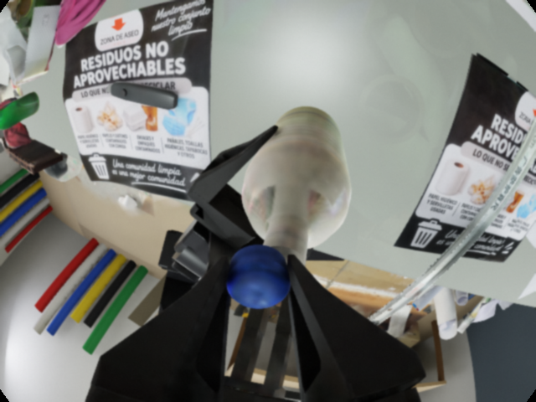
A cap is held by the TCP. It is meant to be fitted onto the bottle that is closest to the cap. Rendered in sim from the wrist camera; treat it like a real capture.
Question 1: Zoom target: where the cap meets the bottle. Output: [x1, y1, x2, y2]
[210, 190, 340, 320]
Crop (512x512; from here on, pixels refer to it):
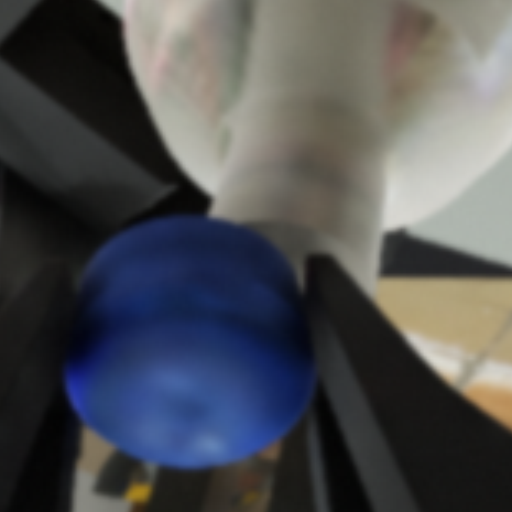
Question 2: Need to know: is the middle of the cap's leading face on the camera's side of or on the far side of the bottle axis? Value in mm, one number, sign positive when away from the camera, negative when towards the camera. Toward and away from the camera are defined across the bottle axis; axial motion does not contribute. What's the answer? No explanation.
-1
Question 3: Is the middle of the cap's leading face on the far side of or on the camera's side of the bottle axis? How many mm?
camera's side, 1 mm
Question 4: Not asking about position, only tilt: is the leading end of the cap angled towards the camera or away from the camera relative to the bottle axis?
away
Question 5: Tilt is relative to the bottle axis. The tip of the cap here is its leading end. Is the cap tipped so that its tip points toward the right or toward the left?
Its tip points toward the left.
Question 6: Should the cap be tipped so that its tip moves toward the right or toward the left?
Its tip should move toward the right.
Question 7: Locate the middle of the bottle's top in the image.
x=283, y=283
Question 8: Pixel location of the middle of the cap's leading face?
x=189, y=311
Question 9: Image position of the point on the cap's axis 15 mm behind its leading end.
x=190, y=390
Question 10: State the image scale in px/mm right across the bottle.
7.6
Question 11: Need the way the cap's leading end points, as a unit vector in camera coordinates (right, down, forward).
[-0.04, -0.33, 0.94]
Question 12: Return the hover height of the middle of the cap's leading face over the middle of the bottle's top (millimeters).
9 mm
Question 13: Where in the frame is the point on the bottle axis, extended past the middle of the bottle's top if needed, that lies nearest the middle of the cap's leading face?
x=270, y=337
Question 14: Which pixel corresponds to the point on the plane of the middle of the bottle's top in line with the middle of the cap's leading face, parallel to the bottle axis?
x=206, y=258
